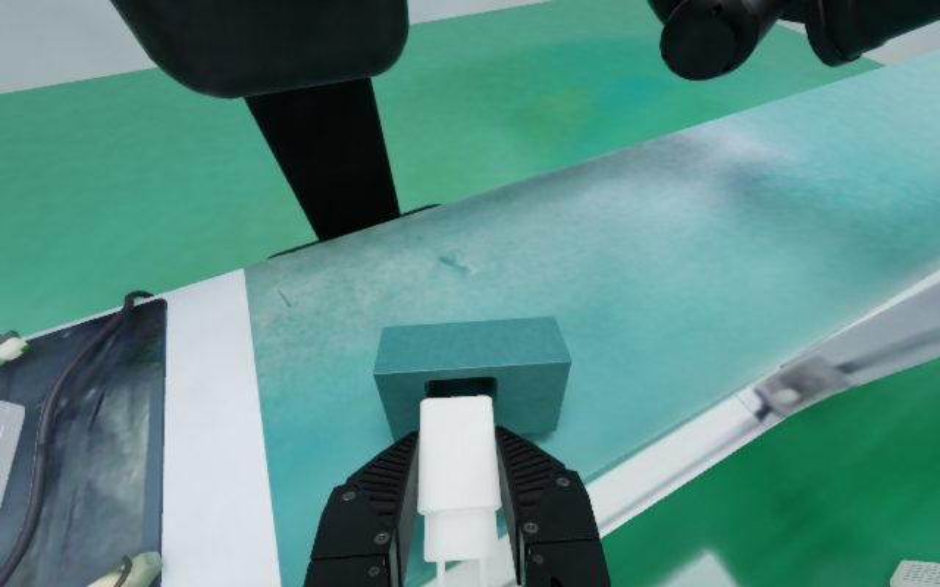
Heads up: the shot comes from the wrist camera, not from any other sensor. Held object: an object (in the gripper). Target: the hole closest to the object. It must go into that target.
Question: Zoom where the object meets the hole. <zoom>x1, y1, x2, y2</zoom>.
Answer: <zoom>180, 217, 550, 587</zoom>
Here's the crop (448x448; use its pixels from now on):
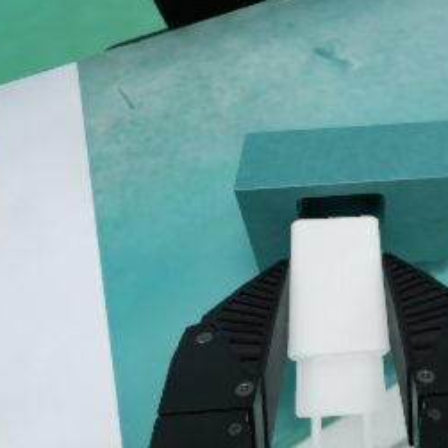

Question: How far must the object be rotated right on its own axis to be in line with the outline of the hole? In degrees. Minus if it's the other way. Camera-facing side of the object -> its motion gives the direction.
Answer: -1

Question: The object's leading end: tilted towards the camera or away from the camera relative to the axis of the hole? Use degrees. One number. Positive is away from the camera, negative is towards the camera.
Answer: -18

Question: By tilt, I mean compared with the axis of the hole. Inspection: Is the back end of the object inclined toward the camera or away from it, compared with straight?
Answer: The back end is inclined 18° away from the camera.

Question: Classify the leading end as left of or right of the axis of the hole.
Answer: left

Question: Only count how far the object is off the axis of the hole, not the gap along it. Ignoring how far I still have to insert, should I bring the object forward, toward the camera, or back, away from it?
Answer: I should bring it forward.

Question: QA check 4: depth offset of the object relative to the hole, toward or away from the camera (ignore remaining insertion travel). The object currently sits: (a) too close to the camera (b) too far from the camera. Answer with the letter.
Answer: b

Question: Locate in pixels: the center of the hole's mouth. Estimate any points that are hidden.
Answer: (341, 213)

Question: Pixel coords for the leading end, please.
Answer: (335, 225)

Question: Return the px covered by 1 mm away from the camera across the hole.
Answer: 1.3

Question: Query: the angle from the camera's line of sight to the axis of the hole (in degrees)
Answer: 53

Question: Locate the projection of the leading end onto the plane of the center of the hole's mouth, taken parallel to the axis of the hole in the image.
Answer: (335, 217)
